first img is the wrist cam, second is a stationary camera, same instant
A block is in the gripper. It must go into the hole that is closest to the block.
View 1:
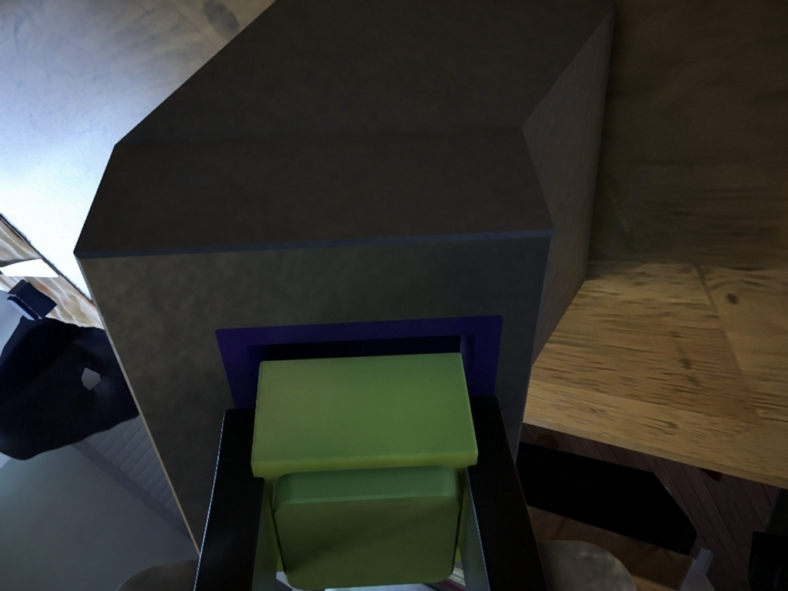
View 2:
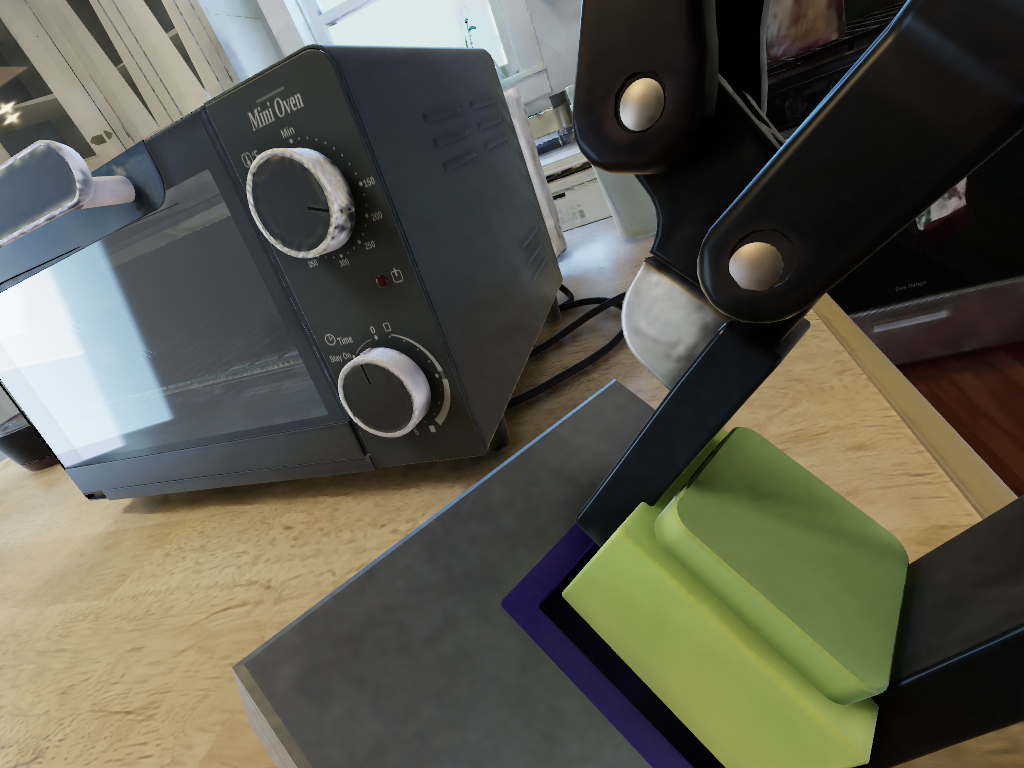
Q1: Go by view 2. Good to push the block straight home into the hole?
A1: Yes. It's lined up and straight, so push it straight in.

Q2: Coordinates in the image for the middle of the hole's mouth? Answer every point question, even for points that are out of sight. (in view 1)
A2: (365, 410)

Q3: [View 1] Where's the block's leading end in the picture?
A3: (363, 417)

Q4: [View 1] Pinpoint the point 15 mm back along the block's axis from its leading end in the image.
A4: (366, 494)

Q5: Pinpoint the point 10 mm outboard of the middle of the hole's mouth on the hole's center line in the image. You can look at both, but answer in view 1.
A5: (367, 459)

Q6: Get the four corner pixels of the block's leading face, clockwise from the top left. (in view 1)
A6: (259, 360), (461, 351), (450, 466), (280, 474)

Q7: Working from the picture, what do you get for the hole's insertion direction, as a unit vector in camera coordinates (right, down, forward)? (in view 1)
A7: [-0.05, -0.69, 0.72]

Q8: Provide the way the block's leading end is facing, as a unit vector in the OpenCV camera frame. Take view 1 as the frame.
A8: [-0.06, -0.68, 0.73]

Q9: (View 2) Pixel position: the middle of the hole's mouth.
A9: (690, 614)

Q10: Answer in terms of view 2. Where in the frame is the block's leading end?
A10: (694, 607)

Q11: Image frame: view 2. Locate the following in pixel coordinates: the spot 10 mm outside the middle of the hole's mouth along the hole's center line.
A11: (726, 587)

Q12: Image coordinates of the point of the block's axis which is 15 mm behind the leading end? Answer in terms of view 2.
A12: (753, 564)

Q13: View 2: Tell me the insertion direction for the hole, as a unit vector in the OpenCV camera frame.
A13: [-0.28, 0.70, 0.66]

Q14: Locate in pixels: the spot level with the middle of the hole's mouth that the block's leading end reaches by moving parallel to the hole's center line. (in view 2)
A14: (688, 611)

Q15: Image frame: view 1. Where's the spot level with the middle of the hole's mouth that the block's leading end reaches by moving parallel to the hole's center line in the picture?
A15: (363, 410)
